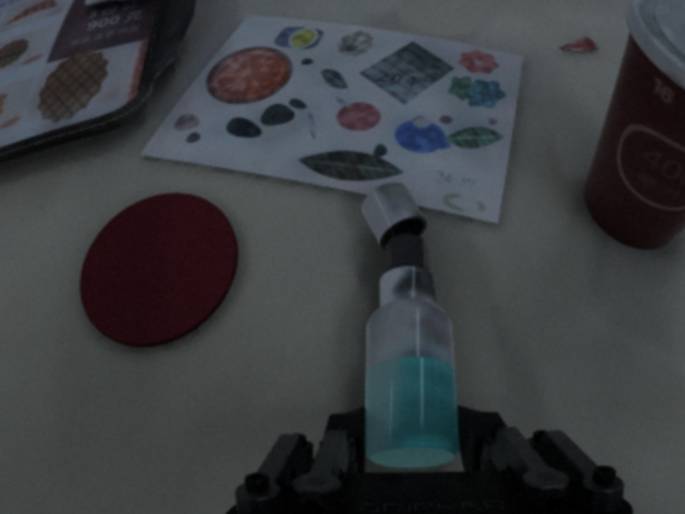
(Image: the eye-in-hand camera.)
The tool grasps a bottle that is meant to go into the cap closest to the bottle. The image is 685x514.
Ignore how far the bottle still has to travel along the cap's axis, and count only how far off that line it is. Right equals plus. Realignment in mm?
1.9 mm
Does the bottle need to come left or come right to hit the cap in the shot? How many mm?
Right, 1.9 mm
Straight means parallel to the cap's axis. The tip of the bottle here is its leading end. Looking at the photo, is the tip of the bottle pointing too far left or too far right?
It's pointing too far right.
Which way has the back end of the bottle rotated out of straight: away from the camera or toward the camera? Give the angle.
Toward the camera, 13°
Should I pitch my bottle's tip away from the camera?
No.
